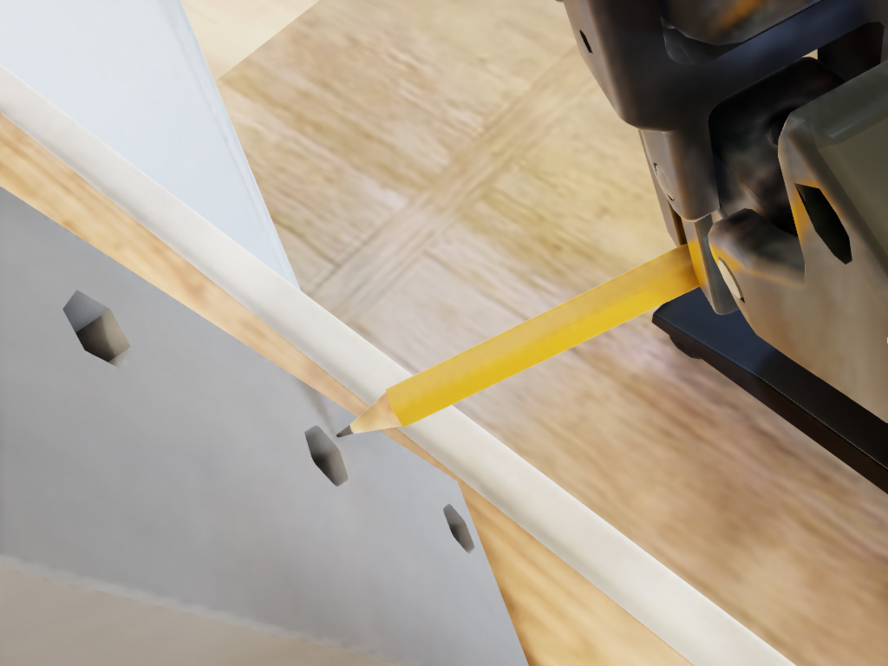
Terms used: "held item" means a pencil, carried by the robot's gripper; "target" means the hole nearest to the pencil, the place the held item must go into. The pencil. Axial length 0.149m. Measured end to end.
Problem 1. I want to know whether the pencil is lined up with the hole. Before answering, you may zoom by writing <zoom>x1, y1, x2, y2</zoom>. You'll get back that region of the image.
<zoom>210, 220, 490, 500</zoom>
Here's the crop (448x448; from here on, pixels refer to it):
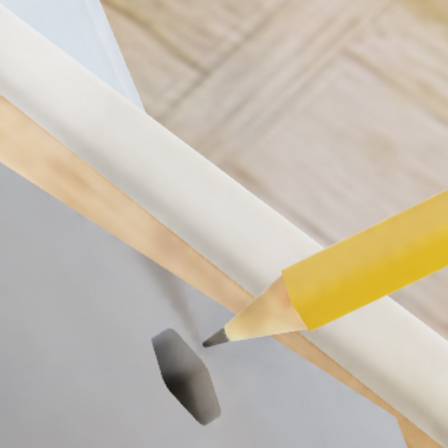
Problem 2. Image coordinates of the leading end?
(203, 345)
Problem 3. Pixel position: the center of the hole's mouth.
(186, 375)
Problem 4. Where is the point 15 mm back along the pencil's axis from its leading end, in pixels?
(325, 286)
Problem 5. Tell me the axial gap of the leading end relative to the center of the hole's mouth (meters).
0.0003 m
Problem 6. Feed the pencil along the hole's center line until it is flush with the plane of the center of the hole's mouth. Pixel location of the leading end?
(201, 346)
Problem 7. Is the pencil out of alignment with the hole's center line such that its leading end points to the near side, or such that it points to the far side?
Near side
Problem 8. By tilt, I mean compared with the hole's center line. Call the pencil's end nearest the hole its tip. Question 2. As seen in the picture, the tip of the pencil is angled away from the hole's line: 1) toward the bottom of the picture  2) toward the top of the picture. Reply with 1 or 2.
2
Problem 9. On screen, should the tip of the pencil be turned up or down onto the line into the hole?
down
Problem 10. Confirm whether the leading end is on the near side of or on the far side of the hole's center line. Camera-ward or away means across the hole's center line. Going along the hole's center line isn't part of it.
Far side
